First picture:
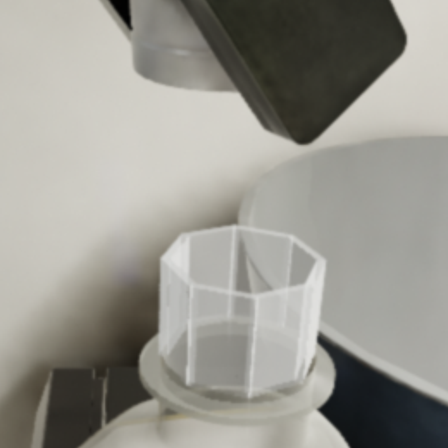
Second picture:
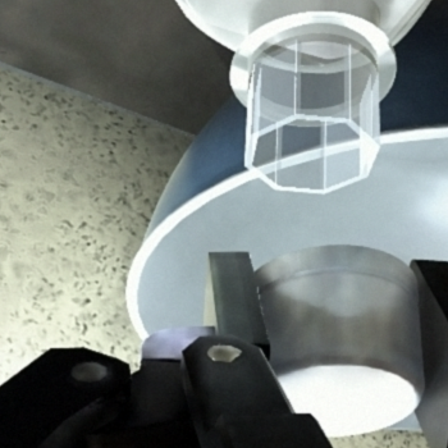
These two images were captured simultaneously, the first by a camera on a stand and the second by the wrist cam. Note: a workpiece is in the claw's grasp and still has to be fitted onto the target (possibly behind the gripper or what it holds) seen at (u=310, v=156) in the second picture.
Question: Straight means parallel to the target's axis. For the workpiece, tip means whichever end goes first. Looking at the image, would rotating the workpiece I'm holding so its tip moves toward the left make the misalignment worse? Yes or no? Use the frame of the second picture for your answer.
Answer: Yes
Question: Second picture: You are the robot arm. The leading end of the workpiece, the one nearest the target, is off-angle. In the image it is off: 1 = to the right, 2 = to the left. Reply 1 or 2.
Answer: 2
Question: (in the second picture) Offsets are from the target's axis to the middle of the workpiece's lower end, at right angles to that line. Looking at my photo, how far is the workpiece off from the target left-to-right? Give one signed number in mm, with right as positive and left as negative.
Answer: +3.6 mm
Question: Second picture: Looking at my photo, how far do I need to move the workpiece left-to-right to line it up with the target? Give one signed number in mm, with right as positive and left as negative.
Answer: -3.6 mm
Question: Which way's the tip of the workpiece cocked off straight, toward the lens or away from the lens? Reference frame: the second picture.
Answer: Away
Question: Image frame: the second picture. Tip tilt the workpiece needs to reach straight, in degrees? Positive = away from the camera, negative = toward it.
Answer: -5.3°
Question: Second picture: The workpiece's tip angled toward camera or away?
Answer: away
